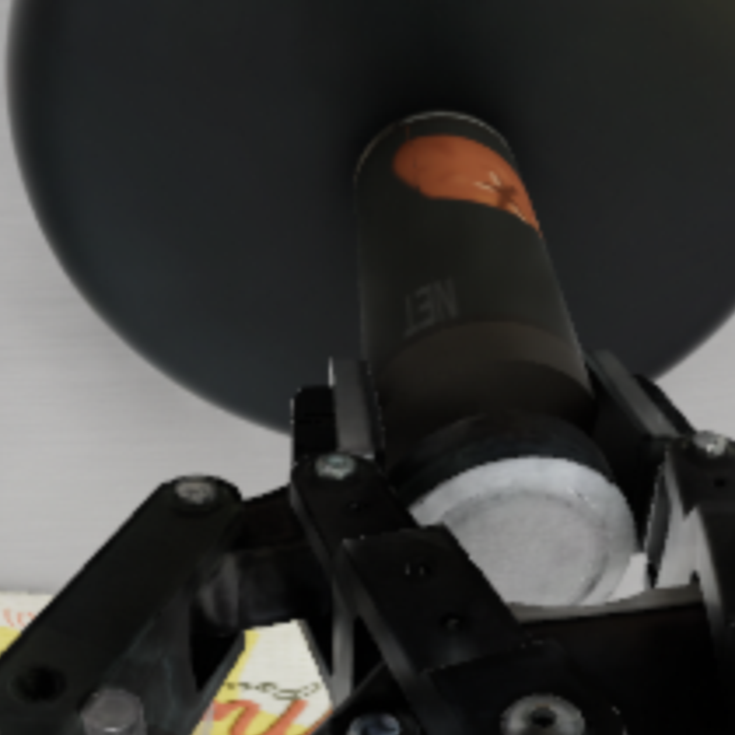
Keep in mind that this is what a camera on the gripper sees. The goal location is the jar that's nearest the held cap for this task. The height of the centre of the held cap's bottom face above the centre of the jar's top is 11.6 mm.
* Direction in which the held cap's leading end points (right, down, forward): [-0.01, -0.37, 0.93]
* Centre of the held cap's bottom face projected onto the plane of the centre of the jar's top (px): [484, 463]
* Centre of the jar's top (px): [486, 449]
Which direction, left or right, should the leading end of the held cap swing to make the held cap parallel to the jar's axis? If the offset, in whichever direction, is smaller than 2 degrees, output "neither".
Right
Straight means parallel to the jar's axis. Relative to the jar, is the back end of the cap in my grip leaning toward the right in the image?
Yes
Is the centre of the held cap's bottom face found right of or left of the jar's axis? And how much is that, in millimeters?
0.8 mm left
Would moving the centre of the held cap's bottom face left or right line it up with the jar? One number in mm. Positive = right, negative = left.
0.8
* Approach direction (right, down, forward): [0.03, -0.55, 0.84]
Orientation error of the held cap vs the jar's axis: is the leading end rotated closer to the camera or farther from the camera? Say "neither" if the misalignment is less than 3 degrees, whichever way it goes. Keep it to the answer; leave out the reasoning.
Farther
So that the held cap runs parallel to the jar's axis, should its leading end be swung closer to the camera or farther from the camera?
Closer
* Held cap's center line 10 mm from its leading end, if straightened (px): [501, 563]
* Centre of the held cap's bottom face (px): [493, 514]
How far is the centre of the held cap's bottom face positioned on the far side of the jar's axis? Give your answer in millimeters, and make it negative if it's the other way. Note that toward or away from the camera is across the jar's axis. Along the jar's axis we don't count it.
3.4
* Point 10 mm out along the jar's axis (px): [494, 493]
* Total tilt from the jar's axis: 12 degrees
